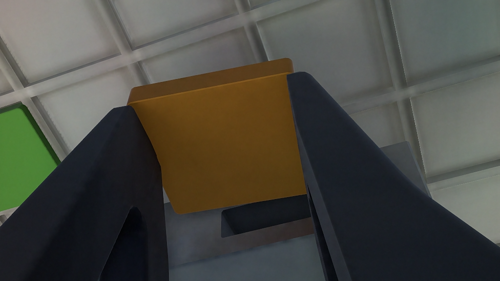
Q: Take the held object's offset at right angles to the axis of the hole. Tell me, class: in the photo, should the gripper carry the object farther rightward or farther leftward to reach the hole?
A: It should carry it farther rightward.
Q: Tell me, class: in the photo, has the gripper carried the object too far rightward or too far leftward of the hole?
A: It has carried it too far leftward.
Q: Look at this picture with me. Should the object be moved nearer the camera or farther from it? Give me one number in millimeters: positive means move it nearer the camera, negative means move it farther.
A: +3.4 mm
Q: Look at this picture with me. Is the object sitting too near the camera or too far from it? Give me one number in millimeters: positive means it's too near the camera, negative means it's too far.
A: -3.4 mm
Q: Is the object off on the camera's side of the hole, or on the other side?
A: the other side
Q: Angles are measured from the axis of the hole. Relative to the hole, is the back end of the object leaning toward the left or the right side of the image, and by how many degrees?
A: Toward the right side, 7.1 degrees
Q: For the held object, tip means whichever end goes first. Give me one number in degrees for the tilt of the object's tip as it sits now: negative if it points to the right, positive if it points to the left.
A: +7.1°
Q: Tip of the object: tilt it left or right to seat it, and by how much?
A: Right by 7.1°
